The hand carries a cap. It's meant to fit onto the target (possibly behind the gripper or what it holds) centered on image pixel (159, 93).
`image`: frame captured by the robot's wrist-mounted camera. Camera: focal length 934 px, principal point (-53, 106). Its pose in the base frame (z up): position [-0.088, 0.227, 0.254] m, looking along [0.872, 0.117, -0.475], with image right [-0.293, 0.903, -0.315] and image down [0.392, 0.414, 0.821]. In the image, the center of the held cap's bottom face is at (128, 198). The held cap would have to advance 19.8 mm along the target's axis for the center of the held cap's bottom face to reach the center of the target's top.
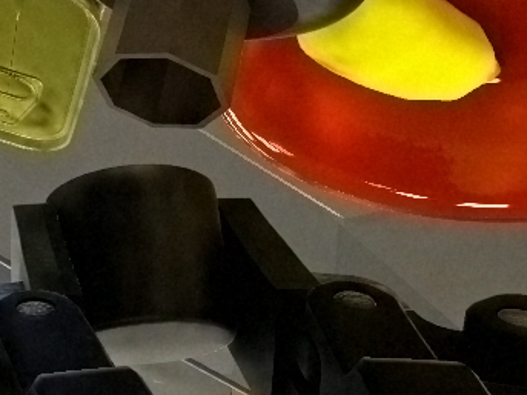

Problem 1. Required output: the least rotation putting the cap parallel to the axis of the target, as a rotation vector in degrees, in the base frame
[19, 4, 0]
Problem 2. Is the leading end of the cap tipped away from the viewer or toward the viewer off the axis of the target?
toward
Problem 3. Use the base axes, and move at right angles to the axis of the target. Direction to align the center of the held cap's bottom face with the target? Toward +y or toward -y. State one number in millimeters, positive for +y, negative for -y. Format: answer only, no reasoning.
-1.3
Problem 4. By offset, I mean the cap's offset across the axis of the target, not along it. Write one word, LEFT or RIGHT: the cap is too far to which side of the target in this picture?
LEFT
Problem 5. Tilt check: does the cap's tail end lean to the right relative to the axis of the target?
yes
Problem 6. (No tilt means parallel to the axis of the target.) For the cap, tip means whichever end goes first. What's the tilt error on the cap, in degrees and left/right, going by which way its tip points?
20° left
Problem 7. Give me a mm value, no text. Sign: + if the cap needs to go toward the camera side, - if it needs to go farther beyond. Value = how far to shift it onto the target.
5.6
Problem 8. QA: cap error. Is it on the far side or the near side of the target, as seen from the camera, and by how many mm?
Far side, 5.6 mm
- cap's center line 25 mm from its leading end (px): (145, 337)
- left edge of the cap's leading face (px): (43, 202)
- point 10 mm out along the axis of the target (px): (148, 138)
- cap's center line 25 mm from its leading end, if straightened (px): (94, 328)
